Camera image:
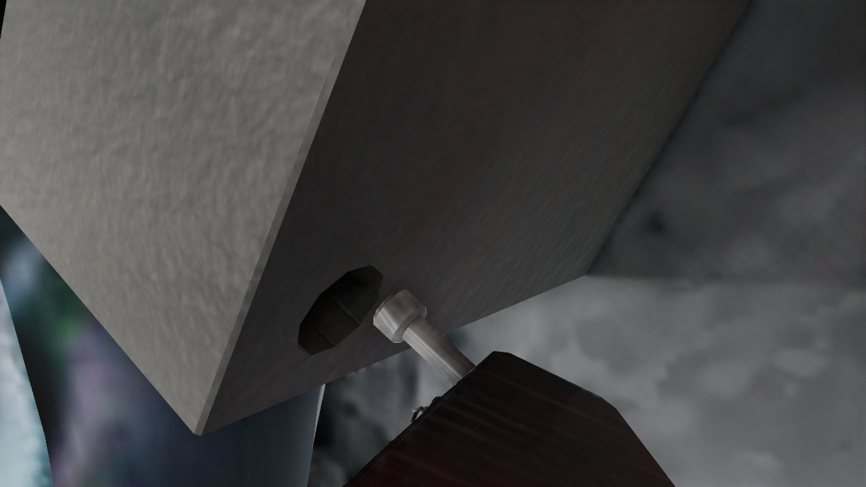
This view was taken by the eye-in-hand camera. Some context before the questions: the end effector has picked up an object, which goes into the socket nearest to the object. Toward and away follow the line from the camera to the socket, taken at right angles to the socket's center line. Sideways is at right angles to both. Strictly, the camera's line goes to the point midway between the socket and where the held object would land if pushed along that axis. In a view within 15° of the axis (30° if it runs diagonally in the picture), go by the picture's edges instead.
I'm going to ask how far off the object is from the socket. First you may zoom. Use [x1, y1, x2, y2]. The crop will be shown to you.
[230, 140, 480, 390]
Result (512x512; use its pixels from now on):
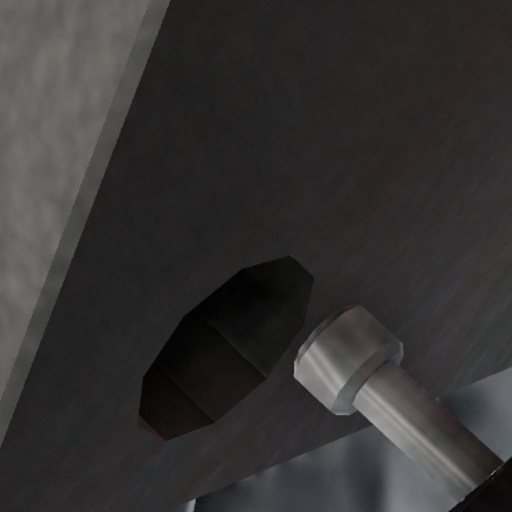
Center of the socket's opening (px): (227, 349)
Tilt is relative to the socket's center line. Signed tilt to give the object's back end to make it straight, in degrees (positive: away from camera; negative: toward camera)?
-8°
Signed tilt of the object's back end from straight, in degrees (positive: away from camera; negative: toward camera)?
+8°
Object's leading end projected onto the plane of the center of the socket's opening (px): (277, 294)
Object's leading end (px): (323, 336)
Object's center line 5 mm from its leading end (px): (408, 415)
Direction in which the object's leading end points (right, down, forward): [-0.72, -0.63, 0.28]
